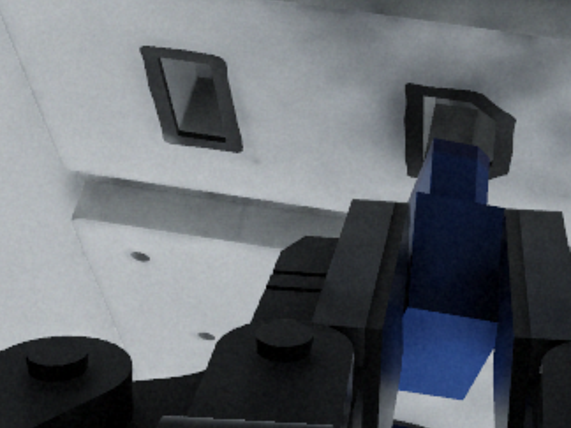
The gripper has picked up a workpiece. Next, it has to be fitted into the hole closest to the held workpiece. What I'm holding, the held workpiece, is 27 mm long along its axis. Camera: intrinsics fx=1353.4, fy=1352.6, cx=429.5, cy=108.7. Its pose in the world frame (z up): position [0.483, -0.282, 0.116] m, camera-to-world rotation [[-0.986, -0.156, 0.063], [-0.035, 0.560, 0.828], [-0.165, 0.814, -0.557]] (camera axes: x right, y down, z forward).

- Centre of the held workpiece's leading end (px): x=448, y=178
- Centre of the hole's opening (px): x=458, y=139
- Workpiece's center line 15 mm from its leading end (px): x=441, y=275
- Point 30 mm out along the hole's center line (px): x=421, y=338
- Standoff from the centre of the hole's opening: 6.6 mm
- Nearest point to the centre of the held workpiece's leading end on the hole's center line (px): x=450, y=180
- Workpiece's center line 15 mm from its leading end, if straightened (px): x=429, y=277
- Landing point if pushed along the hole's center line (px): x=455, y=137
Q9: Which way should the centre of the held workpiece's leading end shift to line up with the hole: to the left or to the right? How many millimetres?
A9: 0.3 mm right
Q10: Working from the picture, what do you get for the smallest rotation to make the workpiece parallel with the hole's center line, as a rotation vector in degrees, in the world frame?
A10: [-4, 6, 0]
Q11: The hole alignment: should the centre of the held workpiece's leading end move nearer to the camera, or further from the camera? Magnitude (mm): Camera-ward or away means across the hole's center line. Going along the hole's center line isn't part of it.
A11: 0.3 mm further
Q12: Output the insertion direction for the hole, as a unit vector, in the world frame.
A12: [0.00, 0.00, -1.00]
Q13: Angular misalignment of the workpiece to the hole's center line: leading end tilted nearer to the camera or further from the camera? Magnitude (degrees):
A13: 4° further
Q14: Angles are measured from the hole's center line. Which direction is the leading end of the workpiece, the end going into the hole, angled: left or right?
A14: left
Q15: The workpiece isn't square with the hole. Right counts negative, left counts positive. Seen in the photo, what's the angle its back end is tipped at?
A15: -6°
